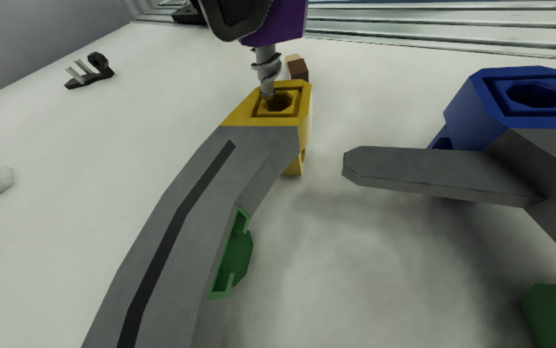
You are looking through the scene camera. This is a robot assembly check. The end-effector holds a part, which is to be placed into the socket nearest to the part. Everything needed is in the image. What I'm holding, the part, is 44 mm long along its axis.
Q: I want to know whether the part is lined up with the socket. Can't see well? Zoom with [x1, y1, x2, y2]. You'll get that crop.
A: [170, 10, 310, 150]
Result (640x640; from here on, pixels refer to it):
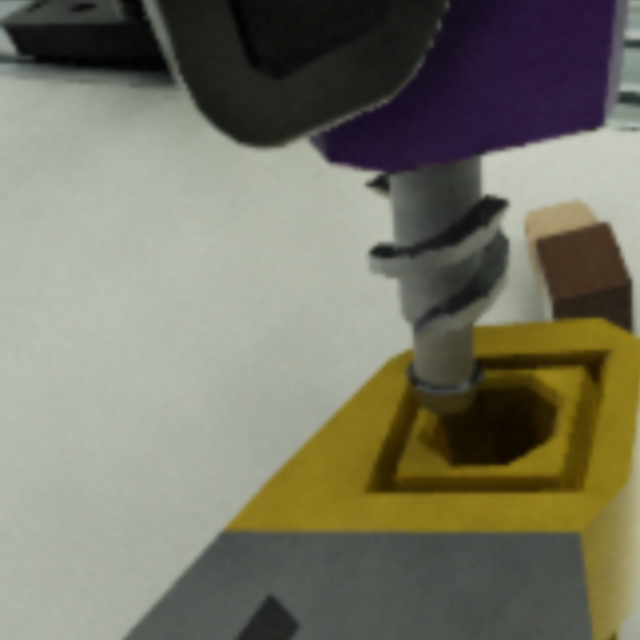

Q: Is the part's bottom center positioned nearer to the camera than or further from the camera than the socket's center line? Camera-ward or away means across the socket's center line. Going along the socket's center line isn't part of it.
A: Further

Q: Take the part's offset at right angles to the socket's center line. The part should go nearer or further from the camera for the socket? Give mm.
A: Nearer, 1.2 mm.

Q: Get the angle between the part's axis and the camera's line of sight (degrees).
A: 57

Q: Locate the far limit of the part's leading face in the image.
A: [442, 381]

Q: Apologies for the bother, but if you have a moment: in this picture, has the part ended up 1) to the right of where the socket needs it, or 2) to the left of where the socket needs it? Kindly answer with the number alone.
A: 2

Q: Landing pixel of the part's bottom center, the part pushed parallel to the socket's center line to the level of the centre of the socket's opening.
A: [451, 421]

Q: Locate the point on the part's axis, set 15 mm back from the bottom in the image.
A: [437, 224]

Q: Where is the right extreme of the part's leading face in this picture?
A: [479, 397]

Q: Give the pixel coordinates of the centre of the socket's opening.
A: [491, 419]

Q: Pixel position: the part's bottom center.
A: [446, 400]

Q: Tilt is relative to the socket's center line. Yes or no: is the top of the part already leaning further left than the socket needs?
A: no

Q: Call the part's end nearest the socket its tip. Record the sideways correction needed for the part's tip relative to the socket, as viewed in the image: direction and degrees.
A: Right, 11°
